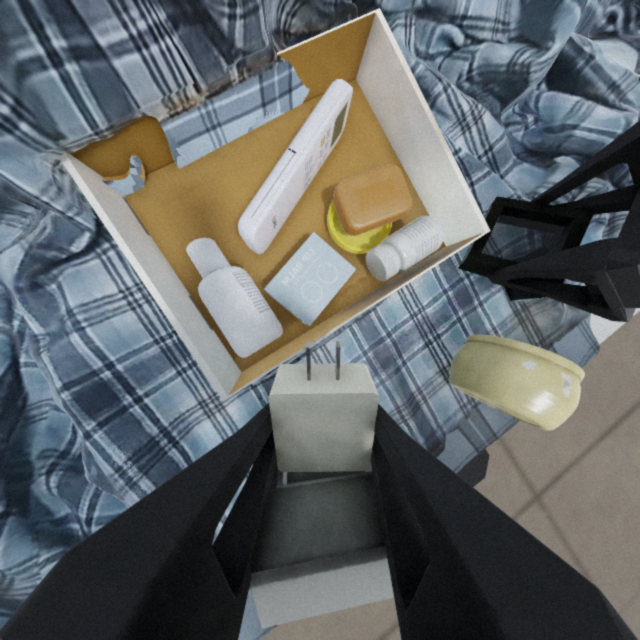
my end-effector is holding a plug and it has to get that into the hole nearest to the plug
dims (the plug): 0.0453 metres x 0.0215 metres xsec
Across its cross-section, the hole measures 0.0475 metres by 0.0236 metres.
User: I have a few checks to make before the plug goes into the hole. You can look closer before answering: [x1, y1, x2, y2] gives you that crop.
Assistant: [220, 290, 490, 560]
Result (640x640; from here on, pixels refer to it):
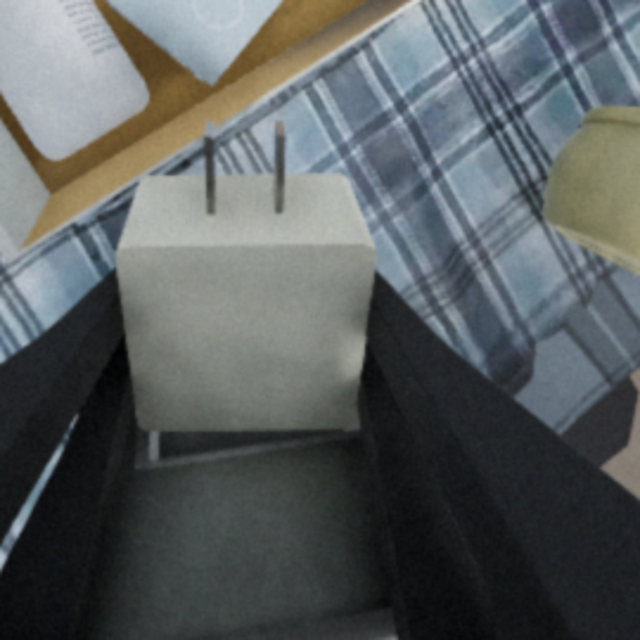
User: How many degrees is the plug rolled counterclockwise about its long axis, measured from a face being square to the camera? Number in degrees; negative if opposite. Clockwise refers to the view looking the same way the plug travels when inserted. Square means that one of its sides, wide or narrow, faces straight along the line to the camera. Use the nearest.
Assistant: 1.1
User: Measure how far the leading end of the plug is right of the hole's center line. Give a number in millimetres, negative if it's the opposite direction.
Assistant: -2.0
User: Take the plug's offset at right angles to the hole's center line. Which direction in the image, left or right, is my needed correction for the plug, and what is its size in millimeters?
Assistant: Right, 2.0 mm
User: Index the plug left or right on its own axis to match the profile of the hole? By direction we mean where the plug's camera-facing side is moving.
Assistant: right
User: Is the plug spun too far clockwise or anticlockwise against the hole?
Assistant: clockwise
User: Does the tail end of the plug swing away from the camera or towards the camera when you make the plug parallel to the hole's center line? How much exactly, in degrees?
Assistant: 1.9° away
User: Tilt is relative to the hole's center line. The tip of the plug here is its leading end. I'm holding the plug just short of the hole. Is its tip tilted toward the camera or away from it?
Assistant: Away from the camera.
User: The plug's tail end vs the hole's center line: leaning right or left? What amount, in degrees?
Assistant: 0.3° right
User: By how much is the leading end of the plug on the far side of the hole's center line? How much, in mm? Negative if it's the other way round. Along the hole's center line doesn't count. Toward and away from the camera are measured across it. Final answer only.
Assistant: -0.5
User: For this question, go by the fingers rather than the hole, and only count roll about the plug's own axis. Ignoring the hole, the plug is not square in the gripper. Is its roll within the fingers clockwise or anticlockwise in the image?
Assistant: Anticlockwise
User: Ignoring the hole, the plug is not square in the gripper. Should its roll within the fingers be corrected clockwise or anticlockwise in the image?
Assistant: Clockwise
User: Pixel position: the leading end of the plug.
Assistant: x=245, y=381
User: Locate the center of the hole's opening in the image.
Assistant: x=254, y=388
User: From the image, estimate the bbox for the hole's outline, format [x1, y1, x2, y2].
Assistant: [148, 332, 372, 461]
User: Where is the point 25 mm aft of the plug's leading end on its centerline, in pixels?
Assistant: x=245, y=299
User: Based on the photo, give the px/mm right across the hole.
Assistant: 4.3
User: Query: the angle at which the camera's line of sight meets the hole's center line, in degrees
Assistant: 35.8
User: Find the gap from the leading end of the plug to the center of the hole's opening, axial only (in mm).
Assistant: 3.0
